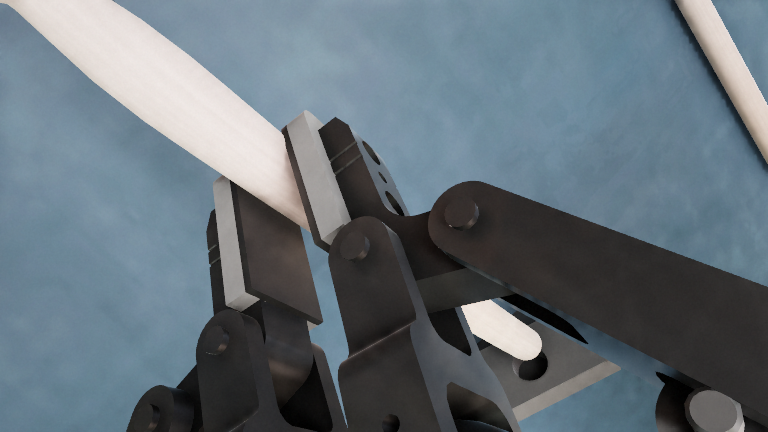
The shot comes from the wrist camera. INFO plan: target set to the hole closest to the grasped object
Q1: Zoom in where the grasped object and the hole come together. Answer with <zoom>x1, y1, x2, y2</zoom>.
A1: <zoom>450, 280, 580, 410</zoom>
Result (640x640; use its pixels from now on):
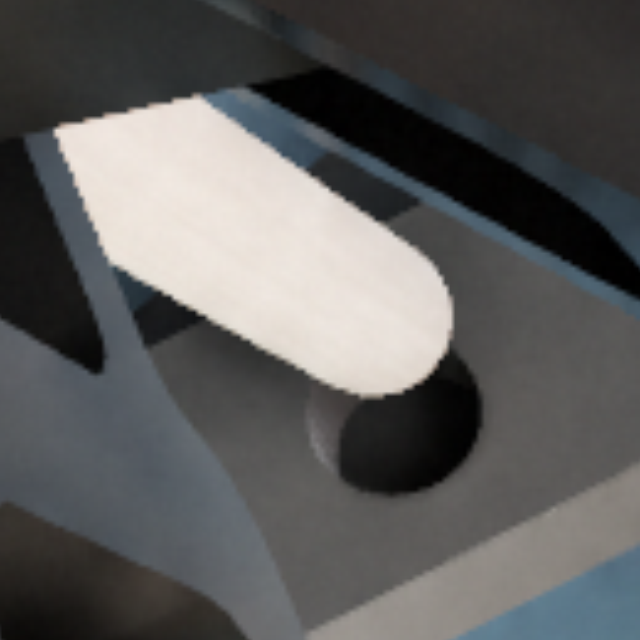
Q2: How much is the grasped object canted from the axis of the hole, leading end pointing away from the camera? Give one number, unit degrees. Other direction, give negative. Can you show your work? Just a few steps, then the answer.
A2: Leading end at (382, 322)
50 mm back along its center line: (170, 170)
If it were straight, that would be at (235, 74)
The difference has a component of 45.7 px nearer to the camera
At about 11.06 px/mm, that's 45.7 / 11.06 = 4.1 mm
Its tail end leans asin(4.1 / 50) = 5° that way, so its leading end points further from the camera
=> 5
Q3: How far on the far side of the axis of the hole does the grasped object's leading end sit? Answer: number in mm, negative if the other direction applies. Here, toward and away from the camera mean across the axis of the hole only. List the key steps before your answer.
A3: Leading end at (382, 322), hole at (393, 410)
Gap along the axis ≈ 2.5 mm
Pushed straight in, it lands at (388, 332)
Its miss has a component of 69.9 px further from the camera
Scale that way ≈ 10.35 px/mm
Offset = 69.9 / 10.35 = 6.8 mm
=> 6.8
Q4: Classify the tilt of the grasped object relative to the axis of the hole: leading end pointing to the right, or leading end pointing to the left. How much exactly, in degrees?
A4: Right, 10°
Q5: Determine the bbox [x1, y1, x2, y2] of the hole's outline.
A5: [307, 329, 481, 494]
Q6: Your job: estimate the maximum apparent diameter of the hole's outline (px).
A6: 175 px
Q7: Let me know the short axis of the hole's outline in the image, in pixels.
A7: 164 px
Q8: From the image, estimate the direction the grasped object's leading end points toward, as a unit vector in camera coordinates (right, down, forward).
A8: [0.54, 0.42, 0.73]
